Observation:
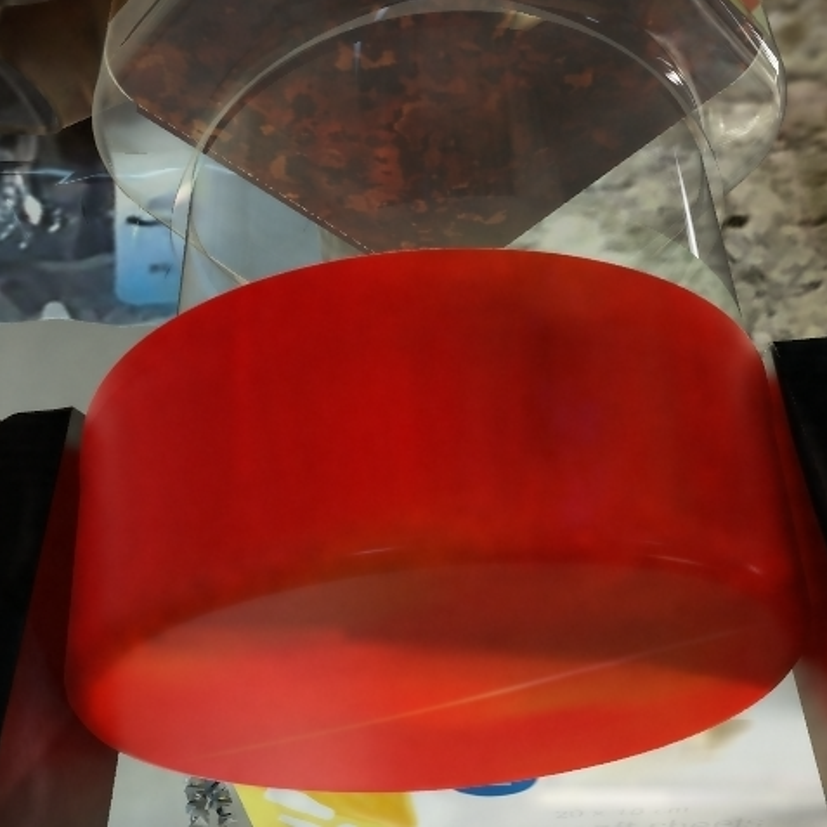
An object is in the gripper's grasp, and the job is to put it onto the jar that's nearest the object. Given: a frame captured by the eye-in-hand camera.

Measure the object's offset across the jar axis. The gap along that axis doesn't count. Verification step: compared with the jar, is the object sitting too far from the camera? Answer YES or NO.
NO

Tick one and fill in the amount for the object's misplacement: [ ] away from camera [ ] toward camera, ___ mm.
Toward camera, 2.2 mm

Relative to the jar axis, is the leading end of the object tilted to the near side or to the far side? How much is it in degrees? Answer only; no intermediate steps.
near side, 6°

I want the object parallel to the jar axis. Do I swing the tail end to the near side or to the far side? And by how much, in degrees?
near side, 6°

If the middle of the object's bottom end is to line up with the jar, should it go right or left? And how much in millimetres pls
right, 2.9 mm

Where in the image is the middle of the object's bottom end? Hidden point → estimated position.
(429, 445)

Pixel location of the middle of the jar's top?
(460, 405)

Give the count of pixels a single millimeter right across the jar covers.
11.4

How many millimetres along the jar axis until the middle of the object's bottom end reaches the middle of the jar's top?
5.6 mm

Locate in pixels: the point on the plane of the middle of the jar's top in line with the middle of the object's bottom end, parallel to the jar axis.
(426, 392)

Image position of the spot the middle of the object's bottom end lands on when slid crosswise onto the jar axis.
(464, 457)

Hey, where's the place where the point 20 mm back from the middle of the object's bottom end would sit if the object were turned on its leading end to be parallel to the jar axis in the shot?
(443, 664)
